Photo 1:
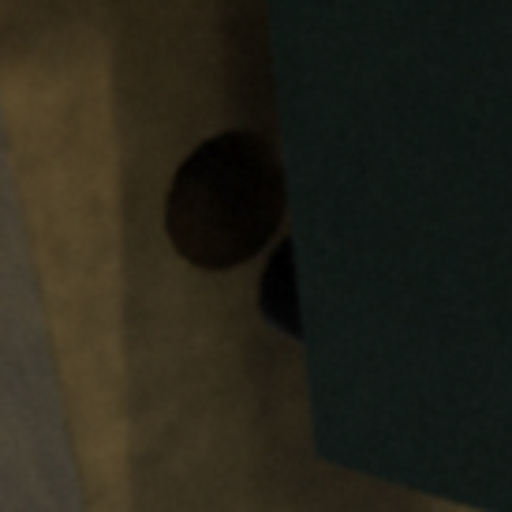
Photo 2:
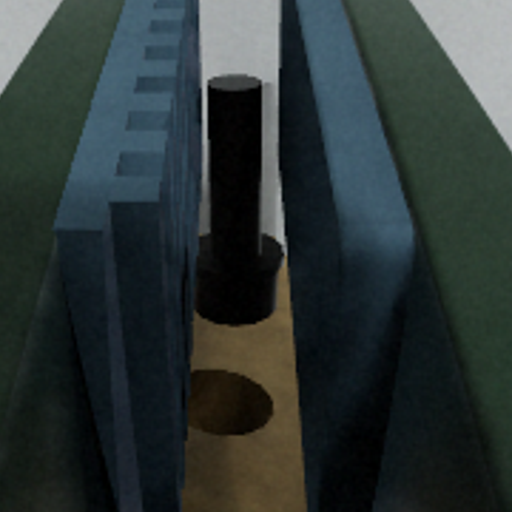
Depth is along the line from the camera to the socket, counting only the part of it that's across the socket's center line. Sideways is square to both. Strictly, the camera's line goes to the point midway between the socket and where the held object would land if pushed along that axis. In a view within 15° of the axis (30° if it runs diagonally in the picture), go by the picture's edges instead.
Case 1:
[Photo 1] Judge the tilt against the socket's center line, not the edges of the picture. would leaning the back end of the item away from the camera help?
no
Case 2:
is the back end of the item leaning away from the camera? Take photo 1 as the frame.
yes
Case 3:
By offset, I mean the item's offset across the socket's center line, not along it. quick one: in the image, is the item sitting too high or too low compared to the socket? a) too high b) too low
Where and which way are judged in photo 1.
b
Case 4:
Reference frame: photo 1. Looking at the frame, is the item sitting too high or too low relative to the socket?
Too low
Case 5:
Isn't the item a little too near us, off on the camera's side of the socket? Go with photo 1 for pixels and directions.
No
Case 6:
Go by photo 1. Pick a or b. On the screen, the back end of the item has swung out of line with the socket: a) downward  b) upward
b
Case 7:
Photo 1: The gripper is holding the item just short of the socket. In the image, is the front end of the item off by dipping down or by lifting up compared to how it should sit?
down
